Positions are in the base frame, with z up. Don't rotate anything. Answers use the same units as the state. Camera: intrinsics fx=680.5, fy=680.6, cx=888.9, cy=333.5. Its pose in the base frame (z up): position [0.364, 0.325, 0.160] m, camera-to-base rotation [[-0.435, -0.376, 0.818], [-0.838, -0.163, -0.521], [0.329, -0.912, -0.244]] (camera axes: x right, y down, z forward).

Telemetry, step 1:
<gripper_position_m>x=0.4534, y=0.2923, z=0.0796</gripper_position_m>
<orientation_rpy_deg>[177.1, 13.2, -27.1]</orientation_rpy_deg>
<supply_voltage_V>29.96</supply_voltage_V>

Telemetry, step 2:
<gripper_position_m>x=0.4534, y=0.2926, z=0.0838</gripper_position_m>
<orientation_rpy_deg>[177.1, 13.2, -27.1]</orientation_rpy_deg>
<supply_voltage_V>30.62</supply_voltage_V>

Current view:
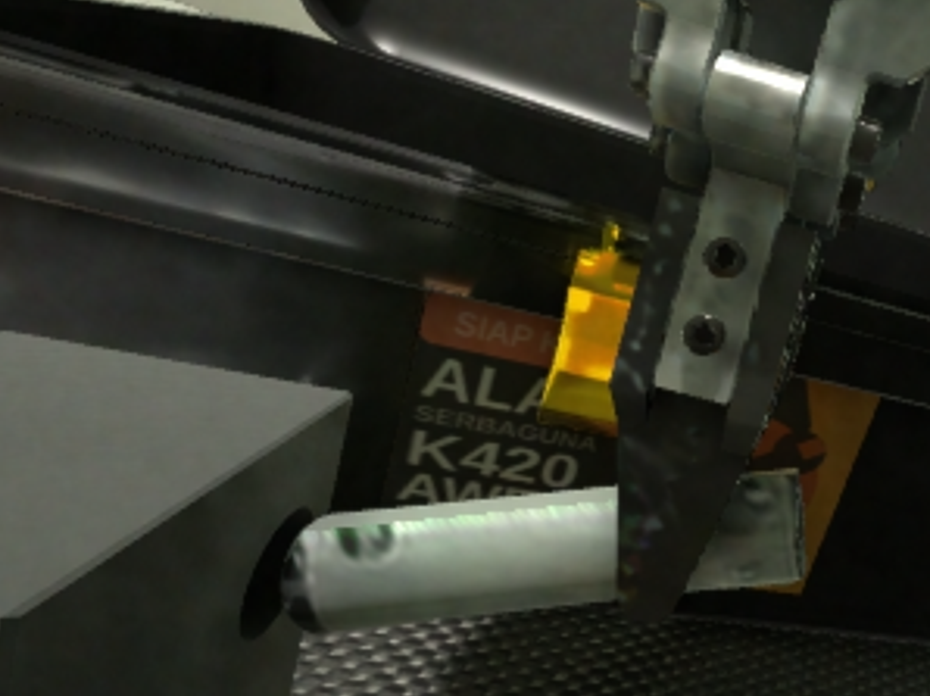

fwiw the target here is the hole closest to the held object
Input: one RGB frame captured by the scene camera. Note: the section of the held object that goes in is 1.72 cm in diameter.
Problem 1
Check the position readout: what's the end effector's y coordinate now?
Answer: 0.2926 m
